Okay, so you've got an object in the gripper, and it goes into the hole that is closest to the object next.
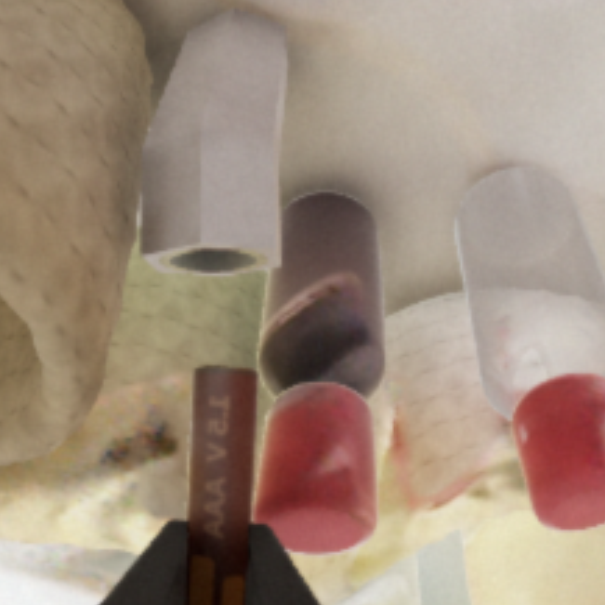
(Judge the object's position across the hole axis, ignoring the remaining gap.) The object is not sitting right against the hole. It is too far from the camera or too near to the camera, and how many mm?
Too near to the camera, by 6.7 mm.
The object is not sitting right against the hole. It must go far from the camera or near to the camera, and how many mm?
Far from the camera, by 6.7 mm.
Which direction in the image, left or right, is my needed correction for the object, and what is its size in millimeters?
Left, 1.8 mm
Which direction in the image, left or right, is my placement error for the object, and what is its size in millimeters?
Right, 1.8 mm
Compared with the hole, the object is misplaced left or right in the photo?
Right
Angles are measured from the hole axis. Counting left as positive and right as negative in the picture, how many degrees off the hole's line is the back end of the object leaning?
3°
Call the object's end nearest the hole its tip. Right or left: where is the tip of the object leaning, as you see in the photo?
right
